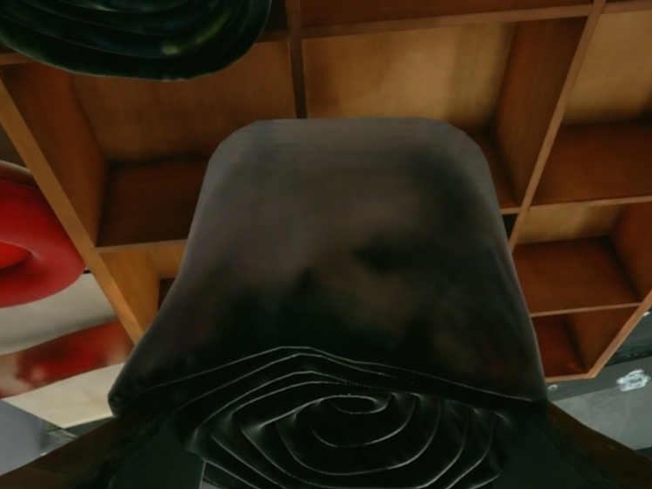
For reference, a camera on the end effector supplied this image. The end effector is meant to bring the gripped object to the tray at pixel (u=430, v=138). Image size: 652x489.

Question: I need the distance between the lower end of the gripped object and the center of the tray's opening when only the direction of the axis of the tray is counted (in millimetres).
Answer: 33.1
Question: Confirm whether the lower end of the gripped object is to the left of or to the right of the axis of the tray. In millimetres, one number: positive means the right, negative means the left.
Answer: -32.4
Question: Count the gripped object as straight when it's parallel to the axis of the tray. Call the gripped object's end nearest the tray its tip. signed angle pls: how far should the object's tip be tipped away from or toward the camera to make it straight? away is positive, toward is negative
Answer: -7°
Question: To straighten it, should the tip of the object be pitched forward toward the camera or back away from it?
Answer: The tip should be pitched forward toward the camera.
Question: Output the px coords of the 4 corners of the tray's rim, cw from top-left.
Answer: [300, 38], [590, 13], [521, 207], [314, 227]
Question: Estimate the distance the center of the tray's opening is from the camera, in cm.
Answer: 20.0 cm
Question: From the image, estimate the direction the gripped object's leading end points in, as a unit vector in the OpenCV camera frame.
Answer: [0.03, -0.74, 0.67]
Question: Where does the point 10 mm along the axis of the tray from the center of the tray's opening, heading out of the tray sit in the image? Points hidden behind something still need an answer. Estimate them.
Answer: [436, 158]
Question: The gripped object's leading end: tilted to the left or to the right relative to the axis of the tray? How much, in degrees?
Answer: 6° right
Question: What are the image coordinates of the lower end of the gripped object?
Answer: [345, 229]
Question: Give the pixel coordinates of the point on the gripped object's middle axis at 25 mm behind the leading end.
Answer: [344, 295]
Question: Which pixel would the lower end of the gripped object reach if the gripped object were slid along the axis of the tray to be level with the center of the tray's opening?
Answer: [333, 154]
